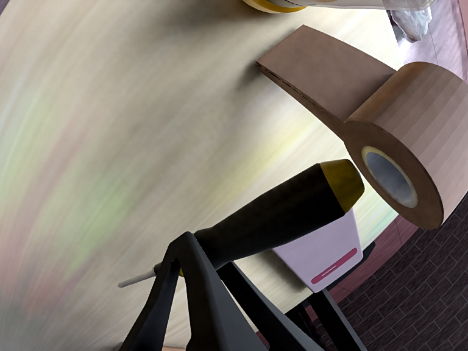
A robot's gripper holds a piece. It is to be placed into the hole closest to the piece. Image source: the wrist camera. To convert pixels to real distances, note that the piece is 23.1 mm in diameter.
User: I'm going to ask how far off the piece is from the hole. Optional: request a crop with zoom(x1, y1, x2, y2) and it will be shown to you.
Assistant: zoom(190, 91, 450, 351)
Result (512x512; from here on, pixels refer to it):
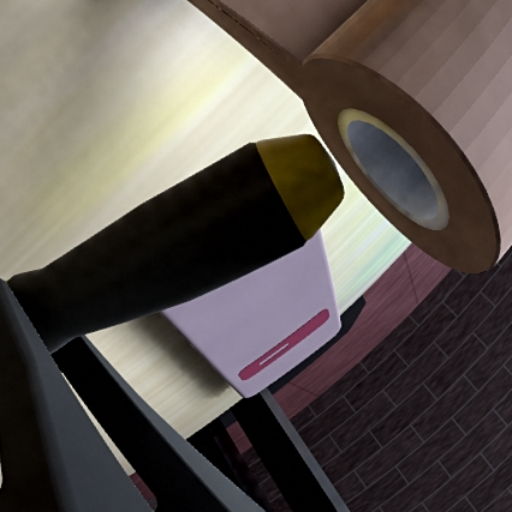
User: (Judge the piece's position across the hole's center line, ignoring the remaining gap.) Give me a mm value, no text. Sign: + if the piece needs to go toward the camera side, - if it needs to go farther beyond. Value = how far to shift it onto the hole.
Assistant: 5
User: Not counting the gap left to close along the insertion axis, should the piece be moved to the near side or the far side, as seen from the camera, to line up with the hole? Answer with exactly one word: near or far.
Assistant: near
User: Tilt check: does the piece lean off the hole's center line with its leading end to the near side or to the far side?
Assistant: near side
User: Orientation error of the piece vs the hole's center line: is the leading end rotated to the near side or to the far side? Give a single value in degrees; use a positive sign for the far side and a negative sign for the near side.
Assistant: -12
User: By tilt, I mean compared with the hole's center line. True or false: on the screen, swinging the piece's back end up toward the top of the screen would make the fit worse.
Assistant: True
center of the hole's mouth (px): [391, 171]
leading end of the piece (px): [334, 161]
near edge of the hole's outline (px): [411, 155]
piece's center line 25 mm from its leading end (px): [225, 221]
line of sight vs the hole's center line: 70°
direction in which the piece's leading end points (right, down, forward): [0.79, -0.48, -0.39]
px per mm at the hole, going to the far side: 1.8
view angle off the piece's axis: 87°
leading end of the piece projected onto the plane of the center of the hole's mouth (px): [354, 141]
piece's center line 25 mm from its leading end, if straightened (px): [239, 247]
